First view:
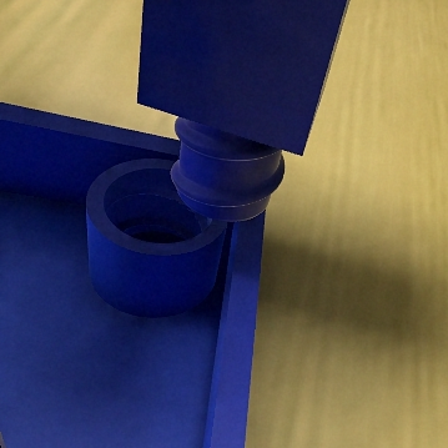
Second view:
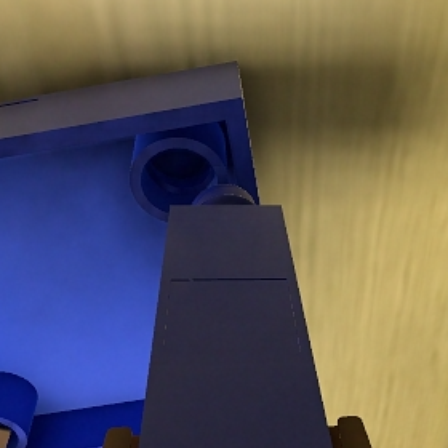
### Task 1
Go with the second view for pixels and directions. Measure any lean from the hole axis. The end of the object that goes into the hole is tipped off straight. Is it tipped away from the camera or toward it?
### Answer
away
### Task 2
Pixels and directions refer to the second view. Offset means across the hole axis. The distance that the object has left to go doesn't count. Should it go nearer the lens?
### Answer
Yes
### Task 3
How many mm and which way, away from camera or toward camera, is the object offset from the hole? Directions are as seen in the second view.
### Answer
3 mm away from the camera.
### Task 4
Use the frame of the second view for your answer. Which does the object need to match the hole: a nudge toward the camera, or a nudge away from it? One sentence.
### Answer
It needs a nudge toward the camera.
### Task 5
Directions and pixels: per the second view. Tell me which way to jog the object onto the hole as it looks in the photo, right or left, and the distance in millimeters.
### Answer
Left, 14 millimeters
